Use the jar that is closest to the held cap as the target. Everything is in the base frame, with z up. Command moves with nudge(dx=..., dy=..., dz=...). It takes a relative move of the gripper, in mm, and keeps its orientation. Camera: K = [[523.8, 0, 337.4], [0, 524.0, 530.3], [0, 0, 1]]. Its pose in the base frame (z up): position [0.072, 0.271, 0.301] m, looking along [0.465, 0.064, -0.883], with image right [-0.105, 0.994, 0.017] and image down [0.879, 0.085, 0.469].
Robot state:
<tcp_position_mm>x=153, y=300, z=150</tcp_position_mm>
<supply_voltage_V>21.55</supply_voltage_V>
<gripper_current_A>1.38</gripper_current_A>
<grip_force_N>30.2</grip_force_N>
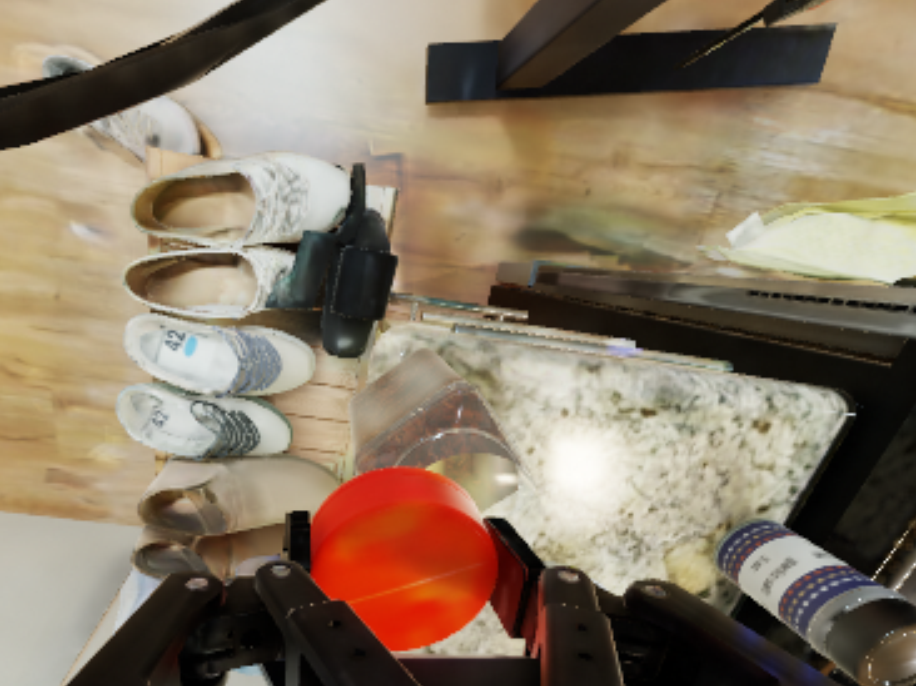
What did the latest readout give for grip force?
30.2 N
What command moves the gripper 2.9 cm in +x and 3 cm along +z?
nudge(dx=29, dy=0, dz=30)
